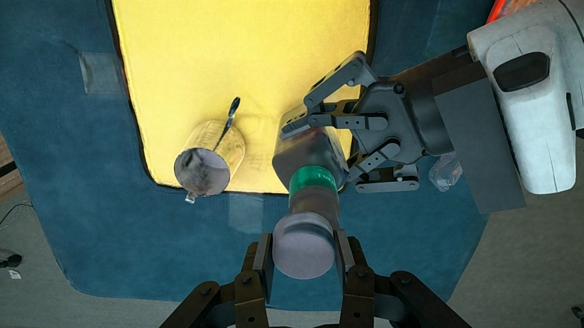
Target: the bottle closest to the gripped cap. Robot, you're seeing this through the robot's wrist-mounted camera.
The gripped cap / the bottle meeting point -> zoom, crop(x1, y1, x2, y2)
crop(250, 180, 360, 290)
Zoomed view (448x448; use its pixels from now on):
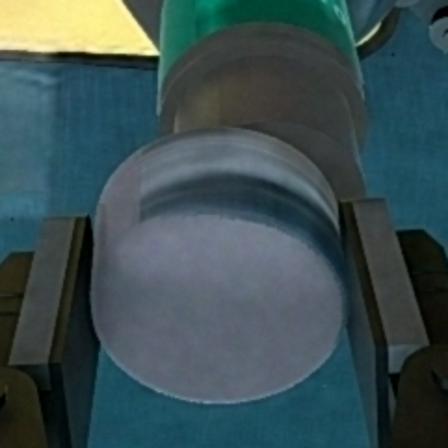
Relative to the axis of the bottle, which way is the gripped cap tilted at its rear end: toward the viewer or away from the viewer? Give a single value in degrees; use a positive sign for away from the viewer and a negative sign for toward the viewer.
-1
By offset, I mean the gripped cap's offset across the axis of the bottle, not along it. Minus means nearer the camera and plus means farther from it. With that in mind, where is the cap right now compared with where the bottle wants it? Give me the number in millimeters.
+2 mm
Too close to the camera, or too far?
Too far.
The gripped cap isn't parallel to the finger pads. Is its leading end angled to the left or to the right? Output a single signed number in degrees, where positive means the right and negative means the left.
0
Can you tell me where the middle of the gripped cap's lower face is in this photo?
x=216, y=224
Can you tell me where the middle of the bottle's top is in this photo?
x=269, y=200
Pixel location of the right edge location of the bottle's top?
x=367, y=197
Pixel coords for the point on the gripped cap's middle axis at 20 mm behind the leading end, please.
x=219, y=313
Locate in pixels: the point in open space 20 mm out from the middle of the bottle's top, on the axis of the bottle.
x=275, y=289
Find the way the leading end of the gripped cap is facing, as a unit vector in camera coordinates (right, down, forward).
[0.01, -0.45, 0.89]
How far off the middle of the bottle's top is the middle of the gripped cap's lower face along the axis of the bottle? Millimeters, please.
3 mm
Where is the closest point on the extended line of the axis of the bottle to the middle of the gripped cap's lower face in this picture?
x=270, y=213
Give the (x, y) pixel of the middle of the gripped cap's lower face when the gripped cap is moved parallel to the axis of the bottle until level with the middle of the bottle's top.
x=216, y=210
